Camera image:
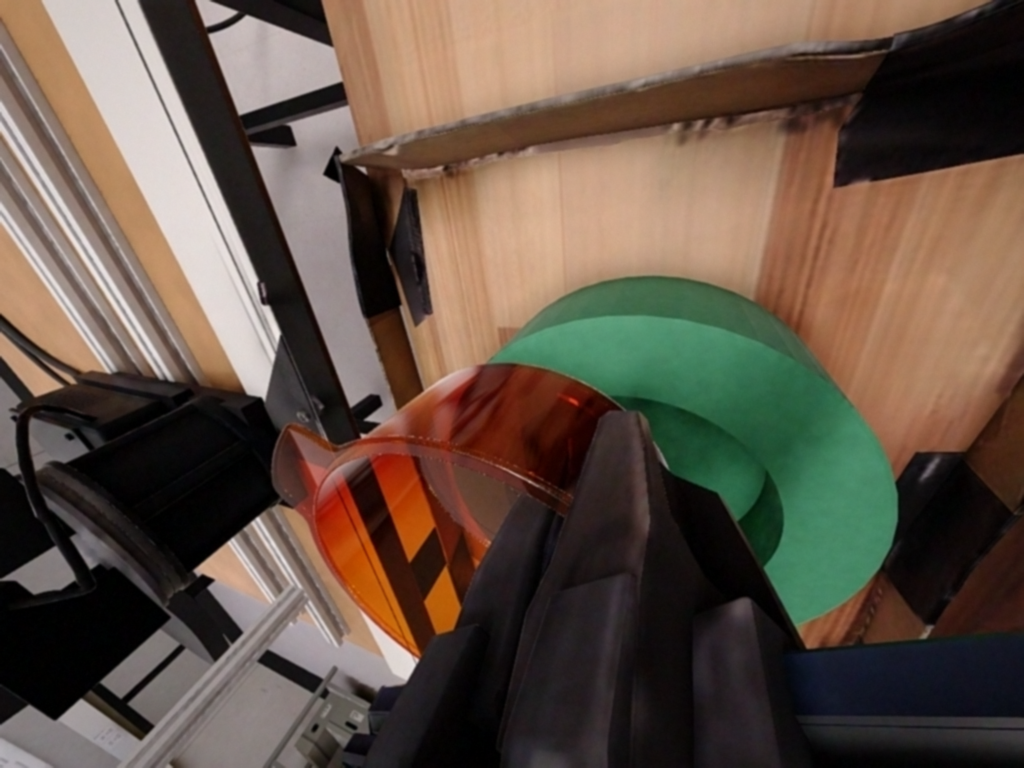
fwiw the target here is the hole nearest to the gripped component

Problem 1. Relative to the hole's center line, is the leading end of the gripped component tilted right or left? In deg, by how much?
0 degrees
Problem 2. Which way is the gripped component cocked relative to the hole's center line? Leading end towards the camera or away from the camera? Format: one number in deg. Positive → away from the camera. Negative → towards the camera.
0
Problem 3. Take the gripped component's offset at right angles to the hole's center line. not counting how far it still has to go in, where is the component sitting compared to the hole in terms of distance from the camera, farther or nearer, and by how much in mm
nearer, 10 mm
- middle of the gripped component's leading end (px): (529, 480)
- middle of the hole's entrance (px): (623, 509)
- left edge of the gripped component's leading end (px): (416, 438)
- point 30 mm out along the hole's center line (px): (609, 599)
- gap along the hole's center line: 12 mm
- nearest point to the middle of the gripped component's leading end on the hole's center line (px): (618, 540)
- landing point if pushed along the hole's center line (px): (541, 455)
